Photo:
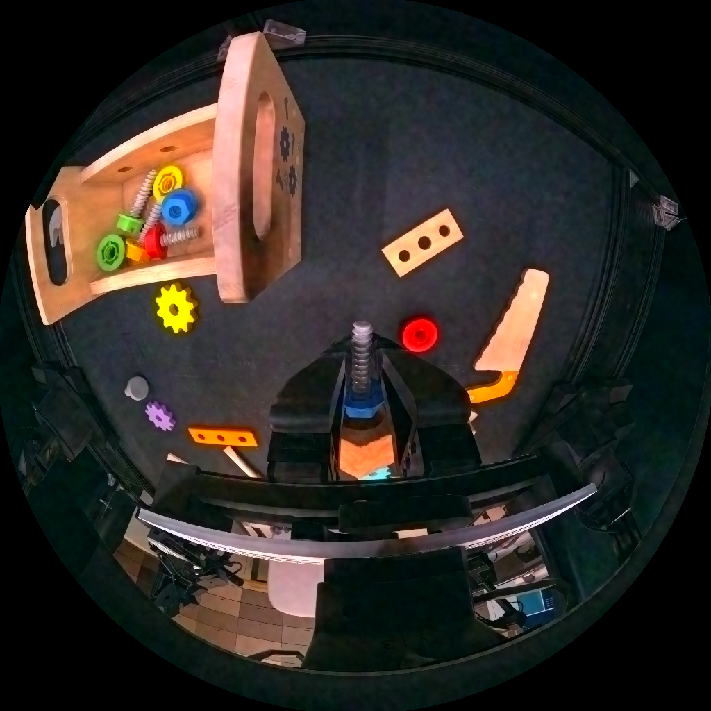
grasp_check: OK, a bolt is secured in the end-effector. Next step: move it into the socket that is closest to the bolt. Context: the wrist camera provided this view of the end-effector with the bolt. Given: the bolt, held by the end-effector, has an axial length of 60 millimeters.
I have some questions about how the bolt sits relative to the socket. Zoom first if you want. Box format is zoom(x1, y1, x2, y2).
zoom(270, 270, 460, 460)
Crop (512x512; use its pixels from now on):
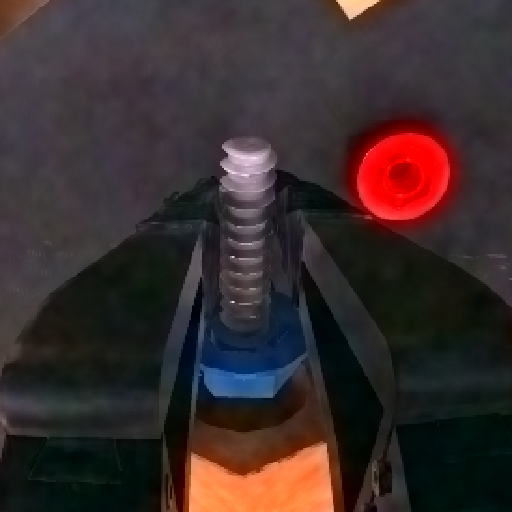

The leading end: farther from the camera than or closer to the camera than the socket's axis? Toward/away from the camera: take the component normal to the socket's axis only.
Closer

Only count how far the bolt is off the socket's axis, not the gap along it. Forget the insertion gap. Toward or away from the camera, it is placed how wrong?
Too much toward the camera

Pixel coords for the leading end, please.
[243, 365]

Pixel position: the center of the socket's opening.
[243, 383]

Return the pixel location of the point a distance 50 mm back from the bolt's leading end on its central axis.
[248, 188]

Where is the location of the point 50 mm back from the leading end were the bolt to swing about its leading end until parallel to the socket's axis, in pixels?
[246, 187]

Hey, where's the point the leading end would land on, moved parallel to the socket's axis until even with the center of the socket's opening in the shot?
[243, 390]

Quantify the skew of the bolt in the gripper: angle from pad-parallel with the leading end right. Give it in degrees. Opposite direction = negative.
-1.2

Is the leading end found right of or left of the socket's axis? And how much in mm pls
0.0 mm

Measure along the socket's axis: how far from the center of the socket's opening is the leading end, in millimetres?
9.1 mm

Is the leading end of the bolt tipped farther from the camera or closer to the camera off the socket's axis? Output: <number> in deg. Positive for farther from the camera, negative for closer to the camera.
0.3

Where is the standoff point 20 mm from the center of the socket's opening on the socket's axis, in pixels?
[244, 324]
